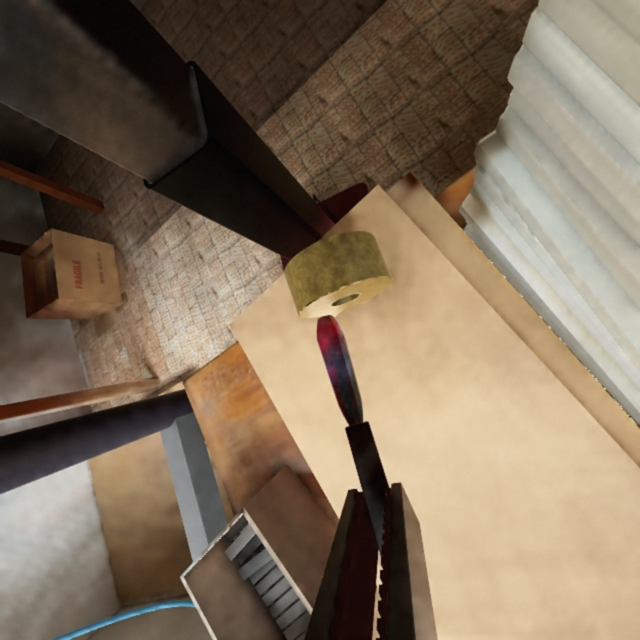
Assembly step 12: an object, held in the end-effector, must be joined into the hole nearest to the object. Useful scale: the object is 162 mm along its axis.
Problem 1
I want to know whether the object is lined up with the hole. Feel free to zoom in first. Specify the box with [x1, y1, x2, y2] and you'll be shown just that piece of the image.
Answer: [220, 260, 380, 420]
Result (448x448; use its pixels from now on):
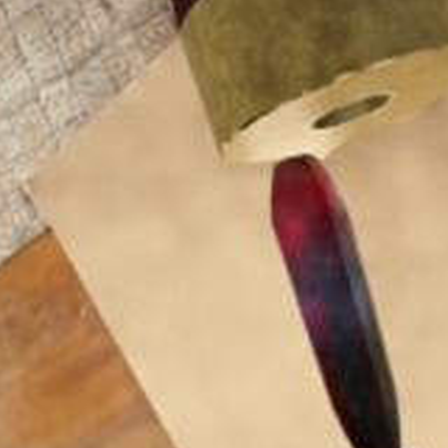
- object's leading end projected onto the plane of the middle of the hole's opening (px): (279, 122)
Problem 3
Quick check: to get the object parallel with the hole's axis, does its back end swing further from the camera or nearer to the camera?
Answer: further
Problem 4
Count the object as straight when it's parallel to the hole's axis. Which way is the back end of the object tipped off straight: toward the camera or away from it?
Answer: The back end is tipped toward the camera.
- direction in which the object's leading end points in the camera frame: [-0.26, -0.91, 0.33]
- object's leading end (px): (294, 163)
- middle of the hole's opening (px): (350, 112)
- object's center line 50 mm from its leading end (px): (365, 399)
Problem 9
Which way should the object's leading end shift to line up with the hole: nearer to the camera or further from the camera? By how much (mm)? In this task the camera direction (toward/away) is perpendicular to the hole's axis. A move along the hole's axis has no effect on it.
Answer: Hard to tell from this view: somewhere between 14.0 mm further and 28.0 mm further. I'd look again from closer, or from another side.
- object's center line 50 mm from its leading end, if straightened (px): (377, 391)
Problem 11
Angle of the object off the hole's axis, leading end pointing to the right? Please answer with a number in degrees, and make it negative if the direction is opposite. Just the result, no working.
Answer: 3
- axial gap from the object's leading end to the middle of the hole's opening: 9.7 mm
